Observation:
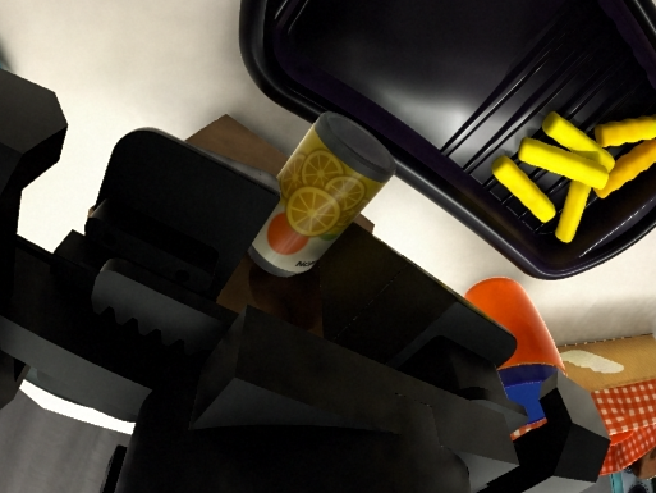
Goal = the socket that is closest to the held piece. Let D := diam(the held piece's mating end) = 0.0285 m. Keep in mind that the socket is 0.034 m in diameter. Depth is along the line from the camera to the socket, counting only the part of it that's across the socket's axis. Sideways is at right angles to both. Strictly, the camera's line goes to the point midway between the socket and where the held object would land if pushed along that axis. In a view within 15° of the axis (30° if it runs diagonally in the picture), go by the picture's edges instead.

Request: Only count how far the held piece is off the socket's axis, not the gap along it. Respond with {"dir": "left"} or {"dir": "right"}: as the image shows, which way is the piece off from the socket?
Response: {"dir": "left"}
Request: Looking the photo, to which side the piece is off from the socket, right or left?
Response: Left
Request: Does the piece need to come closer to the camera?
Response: Yes.
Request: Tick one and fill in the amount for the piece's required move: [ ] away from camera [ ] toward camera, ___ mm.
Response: Toward camera, 1.8 mm
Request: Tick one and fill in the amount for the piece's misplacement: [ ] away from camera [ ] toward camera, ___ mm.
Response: Away from camera, 1.8 mm
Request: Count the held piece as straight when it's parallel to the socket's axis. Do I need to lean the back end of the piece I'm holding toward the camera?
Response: Yes.
